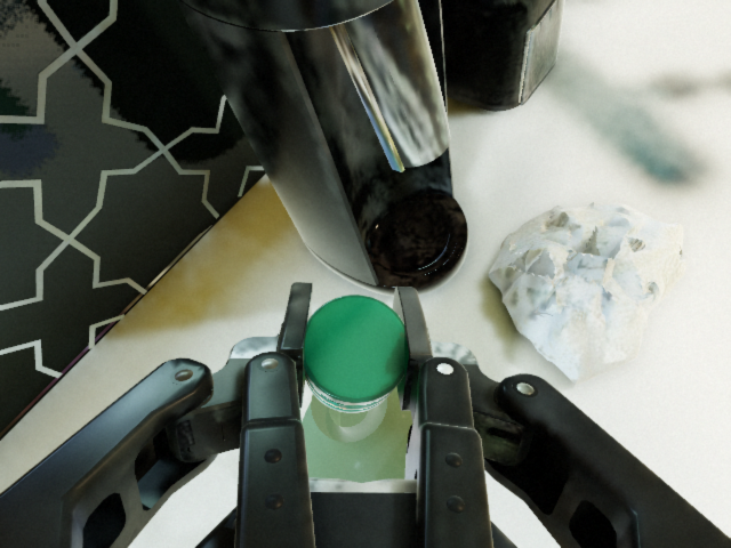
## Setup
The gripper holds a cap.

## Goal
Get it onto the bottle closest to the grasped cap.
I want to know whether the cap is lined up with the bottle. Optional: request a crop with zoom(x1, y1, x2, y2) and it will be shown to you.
zoom(250, 280, 510, 540)
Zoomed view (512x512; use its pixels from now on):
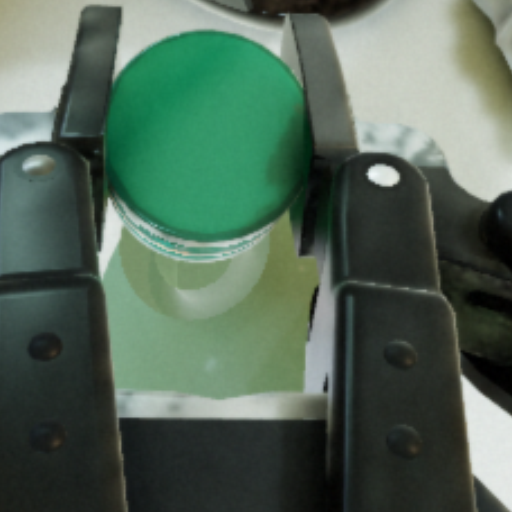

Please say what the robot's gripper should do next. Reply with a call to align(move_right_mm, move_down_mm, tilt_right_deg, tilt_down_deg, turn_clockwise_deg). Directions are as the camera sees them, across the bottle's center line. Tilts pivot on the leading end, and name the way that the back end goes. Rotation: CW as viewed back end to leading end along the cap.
align(-1.7, 10.9, -15, -4, 0)

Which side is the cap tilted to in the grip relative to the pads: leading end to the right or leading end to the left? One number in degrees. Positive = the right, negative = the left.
0

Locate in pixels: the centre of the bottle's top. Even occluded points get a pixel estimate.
[193, 239]

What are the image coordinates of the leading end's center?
[199, 166]

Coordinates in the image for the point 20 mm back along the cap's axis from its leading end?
[207, 134]

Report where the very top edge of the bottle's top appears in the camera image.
[195, 163]

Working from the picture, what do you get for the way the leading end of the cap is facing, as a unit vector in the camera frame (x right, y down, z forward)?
[-0.08, 0.40, 0.91]

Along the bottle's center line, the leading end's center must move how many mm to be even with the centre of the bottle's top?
4.4 mm

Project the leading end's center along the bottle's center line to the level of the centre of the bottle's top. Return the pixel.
[204, 173]

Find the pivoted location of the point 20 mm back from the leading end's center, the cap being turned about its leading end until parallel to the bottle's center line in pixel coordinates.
[171, 126]

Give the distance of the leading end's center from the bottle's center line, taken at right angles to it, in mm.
11.1 mm
